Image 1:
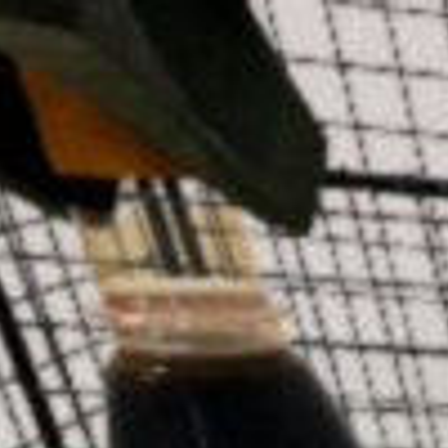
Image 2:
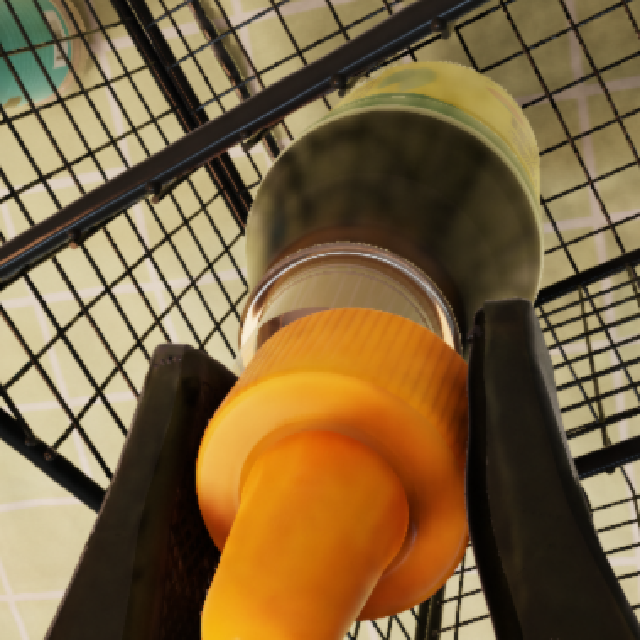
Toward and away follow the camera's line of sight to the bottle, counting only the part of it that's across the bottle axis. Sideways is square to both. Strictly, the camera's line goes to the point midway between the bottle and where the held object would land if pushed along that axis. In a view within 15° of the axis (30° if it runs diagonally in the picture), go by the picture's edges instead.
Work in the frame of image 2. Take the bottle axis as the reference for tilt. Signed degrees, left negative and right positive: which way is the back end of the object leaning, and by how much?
-3.0°
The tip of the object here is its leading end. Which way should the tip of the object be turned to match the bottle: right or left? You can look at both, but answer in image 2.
Left
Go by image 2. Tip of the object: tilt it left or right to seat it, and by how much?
Left by 3.0°
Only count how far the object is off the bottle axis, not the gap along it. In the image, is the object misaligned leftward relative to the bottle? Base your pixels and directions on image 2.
No
